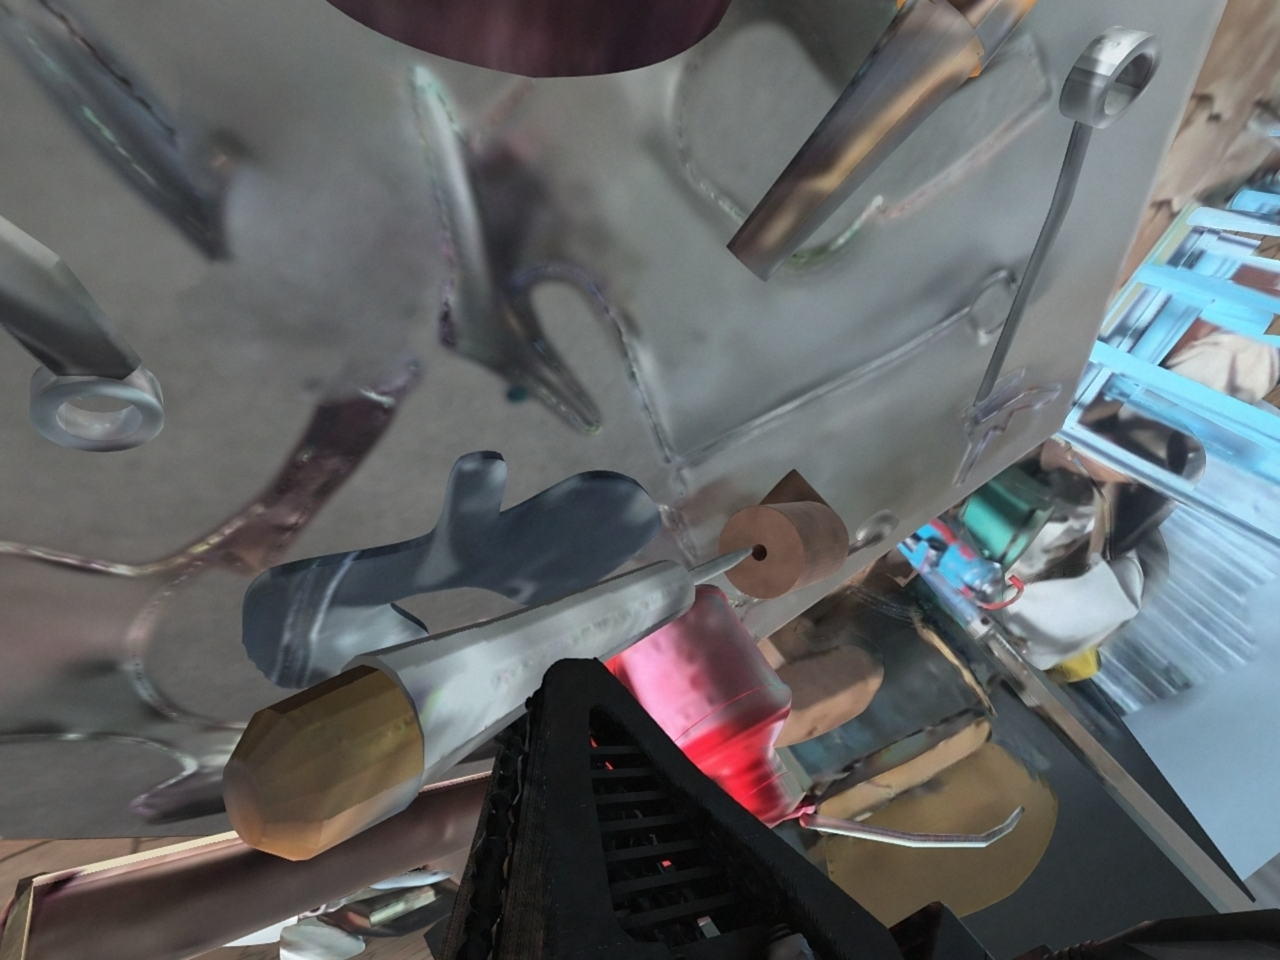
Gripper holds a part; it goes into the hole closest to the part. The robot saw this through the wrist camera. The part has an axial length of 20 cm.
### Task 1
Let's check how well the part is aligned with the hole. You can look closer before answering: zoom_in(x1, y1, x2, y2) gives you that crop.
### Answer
zoom_in(690, 490, 790, 590)
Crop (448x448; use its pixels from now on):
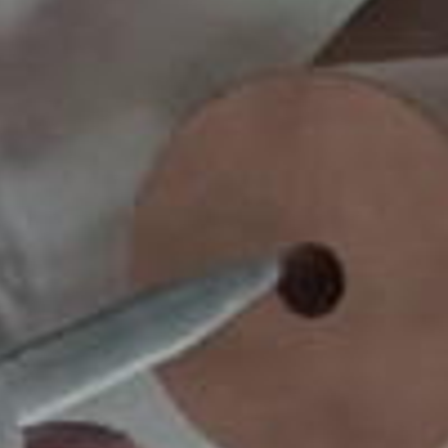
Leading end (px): [266, 271]
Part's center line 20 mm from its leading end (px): [185, 309]
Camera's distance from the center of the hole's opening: 26.1 cm
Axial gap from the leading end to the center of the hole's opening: 1.9 mm
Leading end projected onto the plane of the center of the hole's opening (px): [274, 269]

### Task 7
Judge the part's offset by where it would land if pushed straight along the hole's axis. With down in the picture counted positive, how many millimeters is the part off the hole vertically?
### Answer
-1.8 mm

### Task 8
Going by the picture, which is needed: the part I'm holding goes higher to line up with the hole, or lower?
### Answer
lower

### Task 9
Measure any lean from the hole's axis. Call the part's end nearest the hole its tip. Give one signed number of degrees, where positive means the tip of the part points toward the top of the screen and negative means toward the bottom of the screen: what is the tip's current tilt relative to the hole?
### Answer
5.3

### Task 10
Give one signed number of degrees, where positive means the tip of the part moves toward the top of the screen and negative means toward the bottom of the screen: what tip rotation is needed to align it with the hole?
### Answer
-5.3

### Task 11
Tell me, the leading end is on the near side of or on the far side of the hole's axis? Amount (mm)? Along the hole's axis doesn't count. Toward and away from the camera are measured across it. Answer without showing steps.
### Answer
3.4 mm to the far side

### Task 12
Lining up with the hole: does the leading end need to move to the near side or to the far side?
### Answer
Near side

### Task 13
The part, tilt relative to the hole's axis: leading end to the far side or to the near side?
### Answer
Far side
